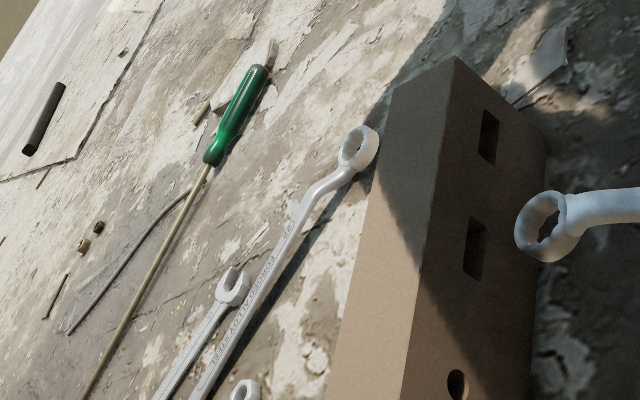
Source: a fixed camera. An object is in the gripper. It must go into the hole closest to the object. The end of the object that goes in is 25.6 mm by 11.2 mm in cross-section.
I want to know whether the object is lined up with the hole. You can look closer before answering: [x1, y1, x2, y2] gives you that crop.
[330, 90, 640, 400]
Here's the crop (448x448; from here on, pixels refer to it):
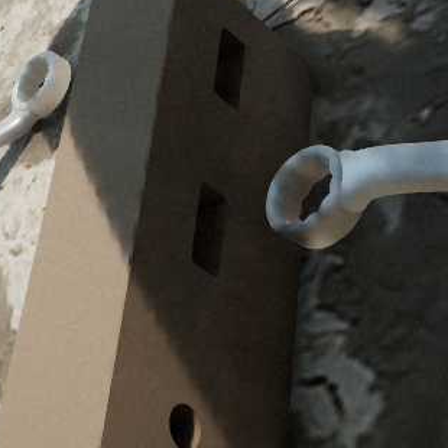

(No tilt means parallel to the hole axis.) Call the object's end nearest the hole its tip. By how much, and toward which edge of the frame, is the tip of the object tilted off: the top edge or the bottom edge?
7° toward the bottom edge

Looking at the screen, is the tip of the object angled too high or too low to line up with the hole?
Too low

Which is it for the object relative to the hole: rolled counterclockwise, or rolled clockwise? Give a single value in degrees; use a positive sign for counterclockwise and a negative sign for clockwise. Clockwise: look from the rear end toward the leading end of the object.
2

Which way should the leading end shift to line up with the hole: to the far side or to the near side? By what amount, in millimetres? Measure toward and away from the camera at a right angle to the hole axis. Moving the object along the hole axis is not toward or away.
Near side, 2 mm

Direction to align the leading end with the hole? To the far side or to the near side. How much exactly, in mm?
Near side, 2 mm

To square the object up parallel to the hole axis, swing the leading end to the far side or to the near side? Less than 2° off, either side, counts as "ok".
Near side

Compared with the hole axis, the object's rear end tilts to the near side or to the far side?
Near side

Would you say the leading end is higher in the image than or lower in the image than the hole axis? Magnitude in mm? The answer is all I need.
Lower, 1 mm

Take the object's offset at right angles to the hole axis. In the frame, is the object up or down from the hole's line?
It's down from the line in the frame.
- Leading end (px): x=277, y=214
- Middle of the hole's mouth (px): x=209, y=229
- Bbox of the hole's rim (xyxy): [190, 179, 227, 279]
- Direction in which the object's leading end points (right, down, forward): [-0.56, 0.38, 0.73]
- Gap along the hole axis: 21 mm
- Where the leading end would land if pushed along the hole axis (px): x=215, y=231
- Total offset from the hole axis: 3 mm
